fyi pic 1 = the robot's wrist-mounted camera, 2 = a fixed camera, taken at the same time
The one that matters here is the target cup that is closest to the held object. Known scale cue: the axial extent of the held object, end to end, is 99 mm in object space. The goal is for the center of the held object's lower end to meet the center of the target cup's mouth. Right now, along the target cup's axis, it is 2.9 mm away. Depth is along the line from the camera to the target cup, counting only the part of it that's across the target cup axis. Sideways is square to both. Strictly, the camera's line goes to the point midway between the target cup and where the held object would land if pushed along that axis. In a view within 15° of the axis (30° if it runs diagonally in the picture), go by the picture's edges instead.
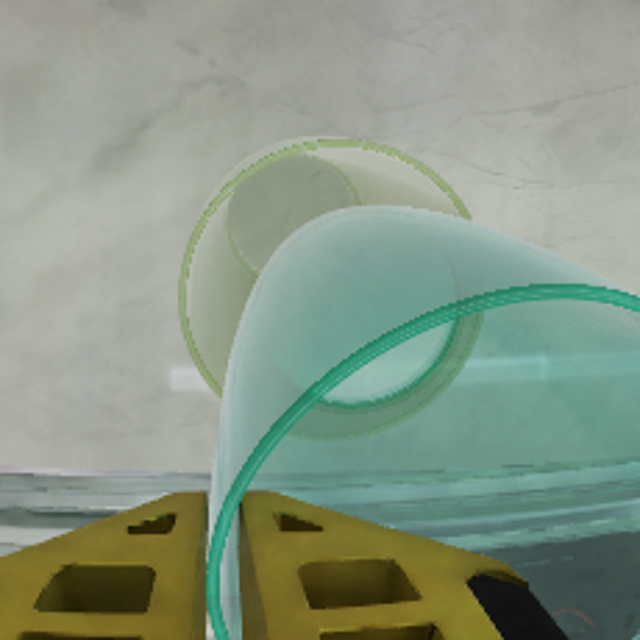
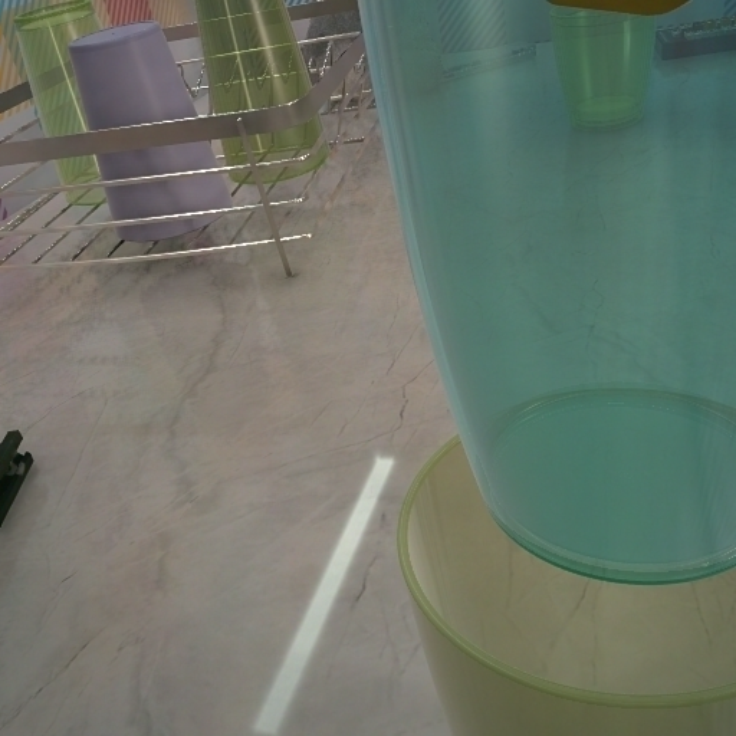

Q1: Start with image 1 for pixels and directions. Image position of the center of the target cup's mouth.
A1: (338,299)
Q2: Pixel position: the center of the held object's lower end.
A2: (358,309)
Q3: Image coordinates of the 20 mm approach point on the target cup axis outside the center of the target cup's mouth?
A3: (352,325)
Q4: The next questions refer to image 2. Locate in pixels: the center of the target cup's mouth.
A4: (614,510)
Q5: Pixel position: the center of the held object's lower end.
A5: (625,482)
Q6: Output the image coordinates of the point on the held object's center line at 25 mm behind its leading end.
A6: (630,365)
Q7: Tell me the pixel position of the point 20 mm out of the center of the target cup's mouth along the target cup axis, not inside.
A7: (611,421)
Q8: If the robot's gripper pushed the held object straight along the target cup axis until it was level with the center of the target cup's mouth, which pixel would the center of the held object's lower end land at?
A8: (625,494)
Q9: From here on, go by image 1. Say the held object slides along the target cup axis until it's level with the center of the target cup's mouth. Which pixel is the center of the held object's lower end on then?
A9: (356,305)
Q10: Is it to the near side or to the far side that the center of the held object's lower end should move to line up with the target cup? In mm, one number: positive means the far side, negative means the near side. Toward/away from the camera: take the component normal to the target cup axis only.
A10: -3.8
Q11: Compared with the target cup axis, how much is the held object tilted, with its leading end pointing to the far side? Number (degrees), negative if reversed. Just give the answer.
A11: -3
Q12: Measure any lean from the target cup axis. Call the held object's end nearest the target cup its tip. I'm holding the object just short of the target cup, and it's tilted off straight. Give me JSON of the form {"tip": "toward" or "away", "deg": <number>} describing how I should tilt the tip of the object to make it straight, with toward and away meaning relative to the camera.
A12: {"tip": "away", "deg": 3}
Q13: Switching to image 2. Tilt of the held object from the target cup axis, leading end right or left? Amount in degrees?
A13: left, 3 degrees
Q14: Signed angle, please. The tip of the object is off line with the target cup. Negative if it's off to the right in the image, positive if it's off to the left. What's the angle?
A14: 3°
